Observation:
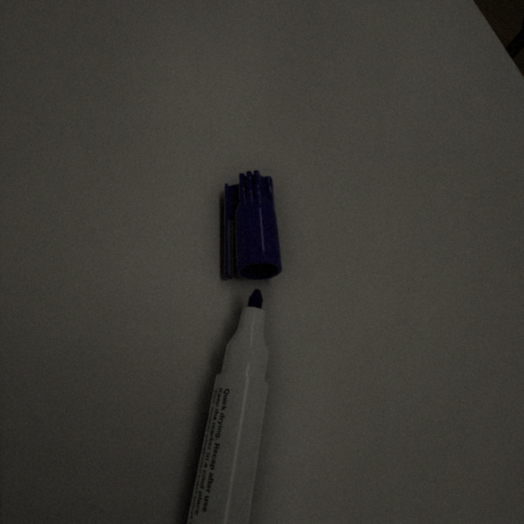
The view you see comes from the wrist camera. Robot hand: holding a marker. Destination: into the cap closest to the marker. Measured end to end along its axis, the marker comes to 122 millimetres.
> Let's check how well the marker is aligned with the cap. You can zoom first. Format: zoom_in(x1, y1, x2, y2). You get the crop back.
zoom_in(180, 210, 340, 370)
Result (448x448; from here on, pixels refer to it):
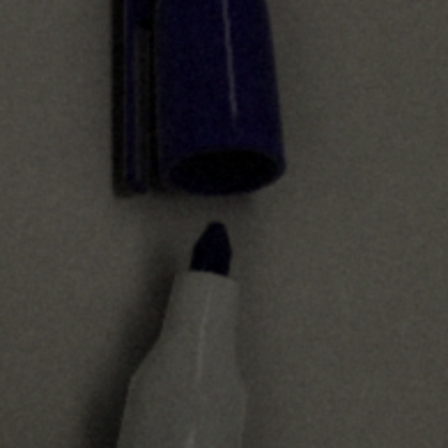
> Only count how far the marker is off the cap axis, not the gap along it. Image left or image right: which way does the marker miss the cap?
Image left
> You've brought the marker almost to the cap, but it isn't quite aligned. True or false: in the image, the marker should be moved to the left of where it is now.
False
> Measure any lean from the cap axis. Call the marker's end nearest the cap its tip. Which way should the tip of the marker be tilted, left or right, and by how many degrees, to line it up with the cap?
Left, 12 degrees
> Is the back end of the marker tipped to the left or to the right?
left
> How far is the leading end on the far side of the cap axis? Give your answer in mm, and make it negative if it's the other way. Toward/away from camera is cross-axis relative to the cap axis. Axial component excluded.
-5.7
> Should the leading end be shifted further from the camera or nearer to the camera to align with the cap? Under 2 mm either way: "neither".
further
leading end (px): (217, 221)
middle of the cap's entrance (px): (223, 172)
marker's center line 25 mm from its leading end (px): (180, 441)
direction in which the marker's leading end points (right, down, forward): [0.15, -0.88, 0.45]
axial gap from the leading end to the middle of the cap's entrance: 8.6 mm
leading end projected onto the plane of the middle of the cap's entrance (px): (213, 153)
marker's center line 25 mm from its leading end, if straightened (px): (232, 444)
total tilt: 13°
